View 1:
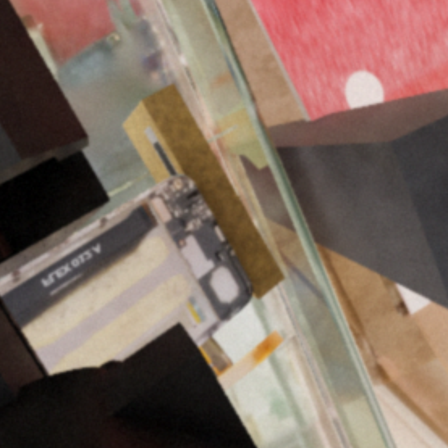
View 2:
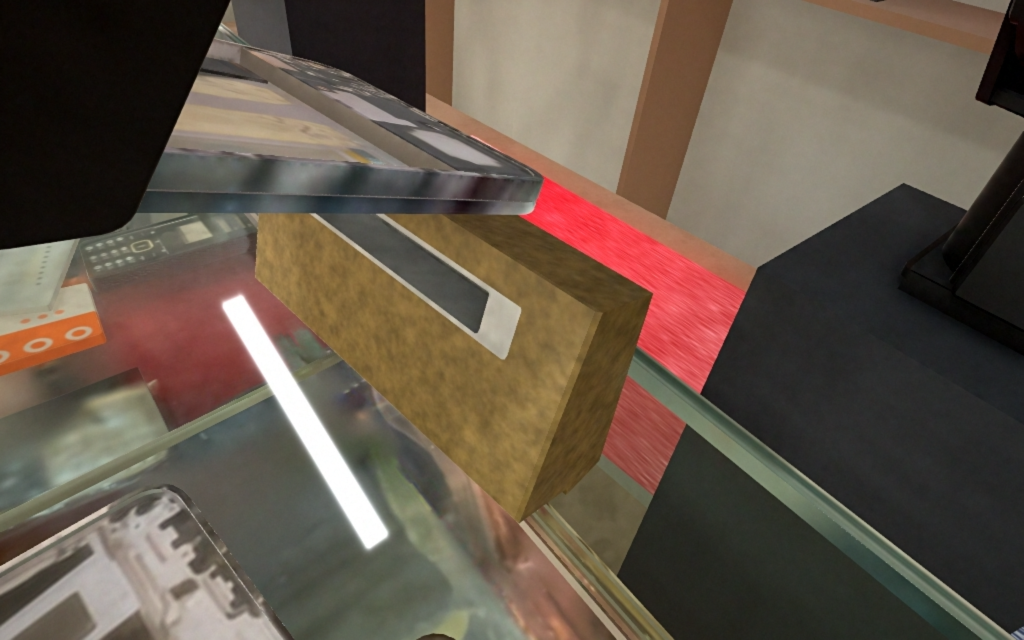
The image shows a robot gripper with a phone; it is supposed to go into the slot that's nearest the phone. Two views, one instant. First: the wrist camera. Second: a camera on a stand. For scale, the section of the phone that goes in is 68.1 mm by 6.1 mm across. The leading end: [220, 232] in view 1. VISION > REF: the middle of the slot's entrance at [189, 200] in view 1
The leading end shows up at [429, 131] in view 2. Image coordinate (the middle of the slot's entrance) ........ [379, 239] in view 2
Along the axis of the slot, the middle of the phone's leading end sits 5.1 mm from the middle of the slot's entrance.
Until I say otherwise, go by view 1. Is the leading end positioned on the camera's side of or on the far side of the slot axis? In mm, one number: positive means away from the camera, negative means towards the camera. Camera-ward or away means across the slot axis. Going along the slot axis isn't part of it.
-27
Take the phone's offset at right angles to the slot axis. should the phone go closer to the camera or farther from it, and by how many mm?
farther from the camera, 27 mm
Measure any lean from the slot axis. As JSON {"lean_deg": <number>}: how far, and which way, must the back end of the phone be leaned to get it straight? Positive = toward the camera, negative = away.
{"lean_deg": -5.0}
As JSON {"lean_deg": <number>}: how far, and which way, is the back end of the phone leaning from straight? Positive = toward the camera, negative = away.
{"lean_deg": 5.0}
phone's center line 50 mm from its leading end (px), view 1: [130, 299]
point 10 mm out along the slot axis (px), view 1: [174, 210]
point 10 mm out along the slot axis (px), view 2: [344, 244]
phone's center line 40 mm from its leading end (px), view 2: [225, 101]
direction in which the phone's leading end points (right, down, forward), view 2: [0.63, -0.14, 0.76]
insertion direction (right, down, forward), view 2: [0.65, -0.22, 0.73]
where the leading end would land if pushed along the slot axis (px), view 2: [448, 131]
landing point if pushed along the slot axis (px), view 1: [228, 226]
